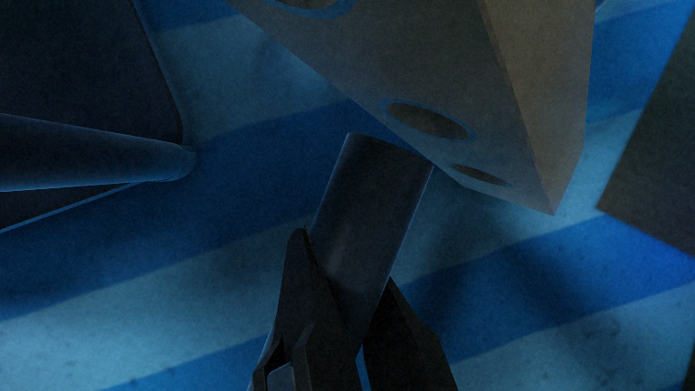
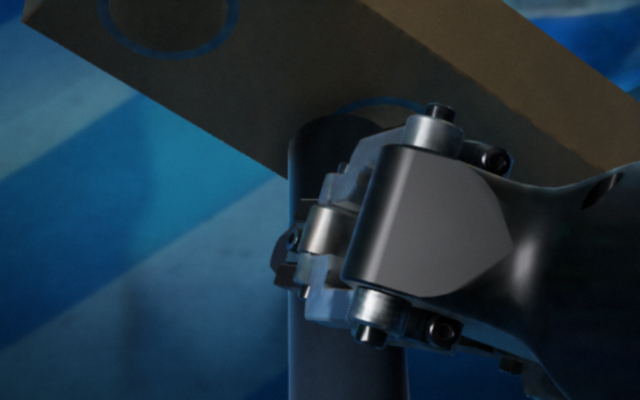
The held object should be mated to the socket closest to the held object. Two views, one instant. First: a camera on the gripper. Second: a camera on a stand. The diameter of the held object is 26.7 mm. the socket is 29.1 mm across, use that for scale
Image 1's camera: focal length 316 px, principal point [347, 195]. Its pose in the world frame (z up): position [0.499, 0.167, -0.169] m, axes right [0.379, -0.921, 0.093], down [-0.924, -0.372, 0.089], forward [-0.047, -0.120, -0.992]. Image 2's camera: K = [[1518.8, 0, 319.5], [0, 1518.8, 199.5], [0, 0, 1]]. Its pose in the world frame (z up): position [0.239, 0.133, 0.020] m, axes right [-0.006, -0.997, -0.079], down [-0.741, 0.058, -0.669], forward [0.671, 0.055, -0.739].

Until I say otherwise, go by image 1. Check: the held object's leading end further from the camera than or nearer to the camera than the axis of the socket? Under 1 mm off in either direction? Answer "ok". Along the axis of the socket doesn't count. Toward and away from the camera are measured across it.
nearer
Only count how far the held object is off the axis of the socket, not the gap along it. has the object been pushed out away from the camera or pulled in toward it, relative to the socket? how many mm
pulled in toward the camera, 15.7 mm
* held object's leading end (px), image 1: [389, 150]
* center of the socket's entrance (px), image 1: [426, 122]
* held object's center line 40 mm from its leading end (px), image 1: [340, 275]
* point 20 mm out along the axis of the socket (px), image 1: [403, 177]
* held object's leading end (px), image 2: [340, 151]
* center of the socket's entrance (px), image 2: [381, 143]
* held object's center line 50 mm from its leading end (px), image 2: [345, 303]
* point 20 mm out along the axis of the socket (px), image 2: [383, 197]
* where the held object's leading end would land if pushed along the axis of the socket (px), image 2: [339, 109]
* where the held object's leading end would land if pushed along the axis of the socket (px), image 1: [410, 101]
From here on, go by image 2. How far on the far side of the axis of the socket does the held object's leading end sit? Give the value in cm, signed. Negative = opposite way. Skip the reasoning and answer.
-1.33
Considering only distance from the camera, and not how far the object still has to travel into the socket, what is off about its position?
It is too close to the camera
